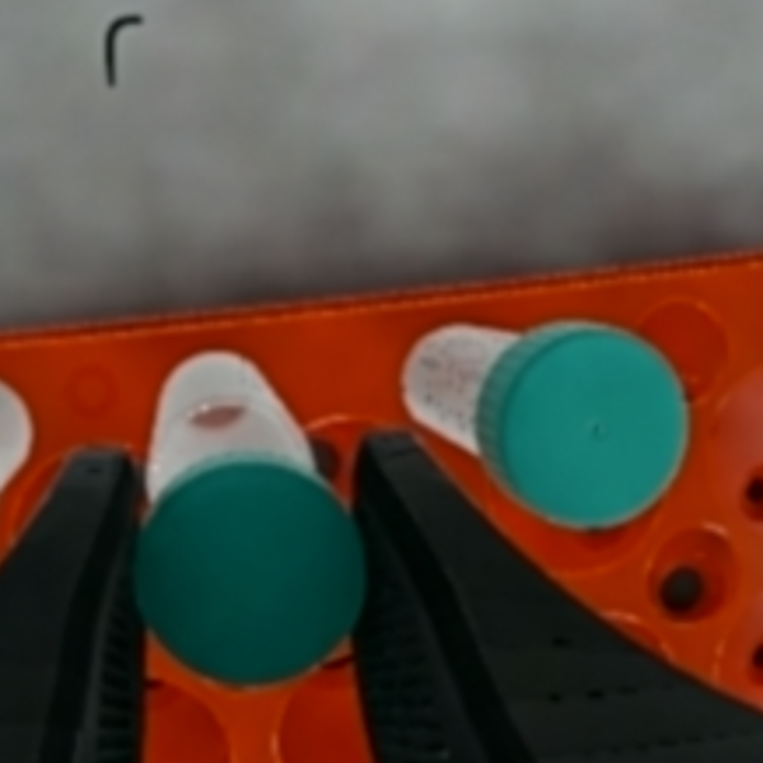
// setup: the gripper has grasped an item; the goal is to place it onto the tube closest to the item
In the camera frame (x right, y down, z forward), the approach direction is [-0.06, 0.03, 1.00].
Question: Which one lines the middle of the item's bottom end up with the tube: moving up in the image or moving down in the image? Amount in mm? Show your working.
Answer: Leading end at (247, 558), tube at (230, 477)
Gap along the axis ≈ 4.6 mm
Pushed straight on, it lands at (245, 548)
Its miss has a component of 71.6 px down in the image
Scale that way ≈ 9.72 px/mm
Offset = 71.6 / 9.72 = 7.4 mm
Answer: Up, 7.4 mm
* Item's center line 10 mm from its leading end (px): (250, 576)
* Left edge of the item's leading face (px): (136, 558)
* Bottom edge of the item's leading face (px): (247, 665)
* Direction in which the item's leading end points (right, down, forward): [-0.04, 0.10, 0.99]
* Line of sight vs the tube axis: 10°
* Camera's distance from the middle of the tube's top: 12.6 cm
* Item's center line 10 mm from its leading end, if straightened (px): (253, 583)
